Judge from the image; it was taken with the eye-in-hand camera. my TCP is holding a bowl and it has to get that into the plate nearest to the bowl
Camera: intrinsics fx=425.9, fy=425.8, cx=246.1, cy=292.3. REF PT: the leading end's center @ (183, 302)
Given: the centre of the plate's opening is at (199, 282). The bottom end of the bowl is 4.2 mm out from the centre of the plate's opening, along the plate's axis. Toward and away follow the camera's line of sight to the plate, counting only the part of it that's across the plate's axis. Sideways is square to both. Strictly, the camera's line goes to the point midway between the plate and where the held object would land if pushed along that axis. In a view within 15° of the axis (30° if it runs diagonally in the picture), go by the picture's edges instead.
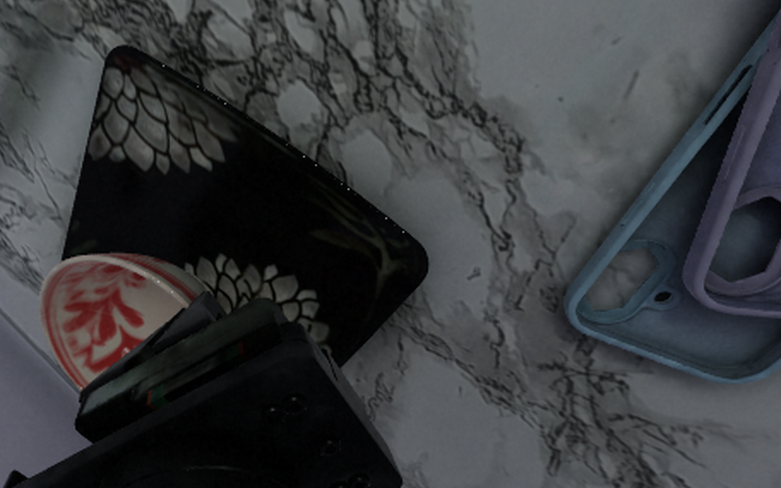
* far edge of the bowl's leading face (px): (163, 319)
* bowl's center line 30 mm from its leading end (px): (156, 329)
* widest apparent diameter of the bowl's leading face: 79 px
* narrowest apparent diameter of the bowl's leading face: 55 px
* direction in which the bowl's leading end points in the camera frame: [0.39, -0.50, 0.78]
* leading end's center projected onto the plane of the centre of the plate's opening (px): (186, 299)

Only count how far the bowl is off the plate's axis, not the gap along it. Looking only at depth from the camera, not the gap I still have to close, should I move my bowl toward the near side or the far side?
Toward the near side.

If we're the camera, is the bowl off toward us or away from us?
away from us
